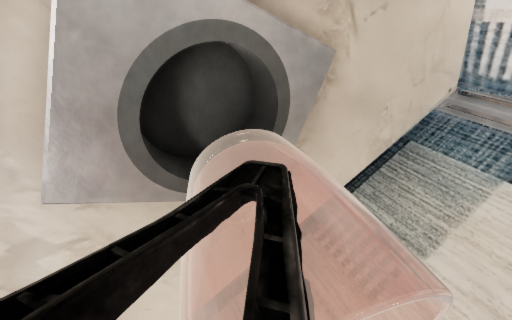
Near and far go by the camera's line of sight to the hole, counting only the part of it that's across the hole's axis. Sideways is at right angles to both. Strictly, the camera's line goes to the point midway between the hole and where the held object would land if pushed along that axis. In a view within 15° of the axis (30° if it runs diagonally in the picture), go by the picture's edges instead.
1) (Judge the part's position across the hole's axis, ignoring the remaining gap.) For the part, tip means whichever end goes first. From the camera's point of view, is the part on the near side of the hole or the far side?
The far side.

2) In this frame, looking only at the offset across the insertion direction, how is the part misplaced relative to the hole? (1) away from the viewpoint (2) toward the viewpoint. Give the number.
1

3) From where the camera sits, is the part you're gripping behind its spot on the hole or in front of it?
Behind

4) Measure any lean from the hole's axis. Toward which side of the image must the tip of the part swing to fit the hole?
Left

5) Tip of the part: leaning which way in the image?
Right
